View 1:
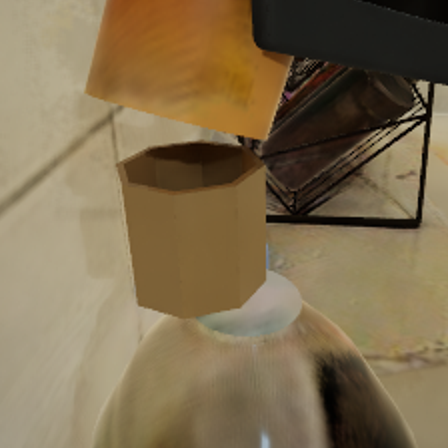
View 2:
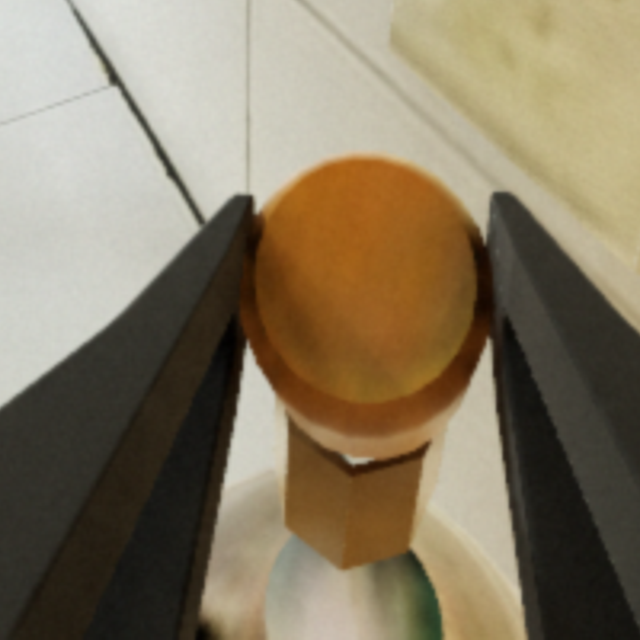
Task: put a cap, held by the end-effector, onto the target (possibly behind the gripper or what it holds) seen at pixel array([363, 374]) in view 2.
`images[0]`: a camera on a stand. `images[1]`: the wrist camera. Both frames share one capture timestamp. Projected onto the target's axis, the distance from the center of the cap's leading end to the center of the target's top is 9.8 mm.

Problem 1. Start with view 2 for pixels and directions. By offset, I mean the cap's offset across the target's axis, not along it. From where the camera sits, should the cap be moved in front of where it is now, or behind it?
in front
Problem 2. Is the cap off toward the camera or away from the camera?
away from the camera
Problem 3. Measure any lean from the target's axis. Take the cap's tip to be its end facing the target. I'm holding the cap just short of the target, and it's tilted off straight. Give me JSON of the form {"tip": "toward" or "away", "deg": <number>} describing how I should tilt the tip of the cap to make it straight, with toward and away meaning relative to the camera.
{"tip": "toward", "deg": 23}
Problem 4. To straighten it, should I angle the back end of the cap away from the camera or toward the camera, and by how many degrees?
Away from the camera, 23 degrees
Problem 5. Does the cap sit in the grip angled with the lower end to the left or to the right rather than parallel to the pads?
Left
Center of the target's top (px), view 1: (189, 164)
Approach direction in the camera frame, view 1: [0.06, 0.89, 0.46]
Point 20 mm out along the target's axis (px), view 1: (180, 55)
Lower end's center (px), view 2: (369, 323)
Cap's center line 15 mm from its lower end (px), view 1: (197, 30)
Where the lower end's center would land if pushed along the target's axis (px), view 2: (365, 363)
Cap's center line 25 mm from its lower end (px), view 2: (376, 277)
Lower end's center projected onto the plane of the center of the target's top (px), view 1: (181, 166)
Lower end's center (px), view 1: (177, 115)
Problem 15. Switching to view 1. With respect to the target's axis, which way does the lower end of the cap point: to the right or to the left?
Left
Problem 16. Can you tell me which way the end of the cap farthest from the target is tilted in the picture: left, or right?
Right
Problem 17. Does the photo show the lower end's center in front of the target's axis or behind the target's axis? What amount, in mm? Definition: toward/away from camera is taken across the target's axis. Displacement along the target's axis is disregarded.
In front, 1 mm
